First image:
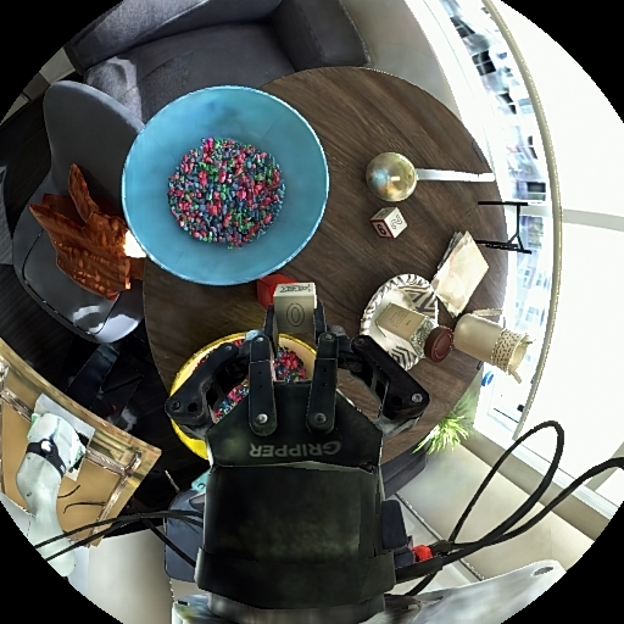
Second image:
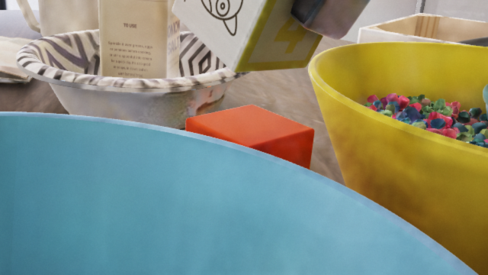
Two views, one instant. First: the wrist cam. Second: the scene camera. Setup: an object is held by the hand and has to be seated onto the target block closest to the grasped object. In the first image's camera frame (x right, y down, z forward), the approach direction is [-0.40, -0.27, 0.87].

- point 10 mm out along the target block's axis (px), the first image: (289, 302)
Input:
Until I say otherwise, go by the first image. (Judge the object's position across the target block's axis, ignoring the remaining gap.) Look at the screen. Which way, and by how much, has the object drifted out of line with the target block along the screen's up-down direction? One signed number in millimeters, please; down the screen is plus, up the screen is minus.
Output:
-5.4 mm
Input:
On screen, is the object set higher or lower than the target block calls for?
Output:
higher
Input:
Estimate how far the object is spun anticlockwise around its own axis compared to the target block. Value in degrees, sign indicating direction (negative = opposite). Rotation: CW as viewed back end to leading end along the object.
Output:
1.6
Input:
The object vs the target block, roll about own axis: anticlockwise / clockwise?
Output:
anticlockwise
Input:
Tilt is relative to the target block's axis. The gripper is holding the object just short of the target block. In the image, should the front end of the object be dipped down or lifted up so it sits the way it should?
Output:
down
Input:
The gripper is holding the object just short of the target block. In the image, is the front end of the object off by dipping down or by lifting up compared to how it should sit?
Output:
up
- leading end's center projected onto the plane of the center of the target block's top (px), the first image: (286, 293)
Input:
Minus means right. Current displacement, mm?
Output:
-1.4 mm
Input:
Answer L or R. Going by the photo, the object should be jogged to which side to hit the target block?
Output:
L
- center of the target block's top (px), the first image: (285, 299)
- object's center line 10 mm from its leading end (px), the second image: (253, 9)
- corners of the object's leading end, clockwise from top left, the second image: (169, 11), (244, 15), (306, 69), (232, 74)
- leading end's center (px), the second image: (239, 41)
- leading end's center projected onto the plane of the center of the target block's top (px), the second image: (233, 124)
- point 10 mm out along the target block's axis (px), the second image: (252, 91)
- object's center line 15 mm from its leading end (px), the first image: (296, 307)
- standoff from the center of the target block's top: 25.1 mm
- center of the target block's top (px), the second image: (250, 122)
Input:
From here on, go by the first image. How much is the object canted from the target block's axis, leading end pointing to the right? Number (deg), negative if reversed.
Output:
21.8
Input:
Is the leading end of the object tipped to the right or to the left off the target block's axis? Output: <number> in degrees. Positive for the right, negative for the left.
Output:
21.8
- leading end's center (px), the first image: (296, 300)
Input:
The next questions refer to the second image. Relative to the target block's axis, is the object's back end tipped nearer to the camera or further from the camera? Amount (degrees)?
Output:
12.8° nearer
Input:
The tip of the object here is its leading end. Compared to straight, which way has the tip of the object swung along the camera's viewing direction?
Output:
Away from the camera
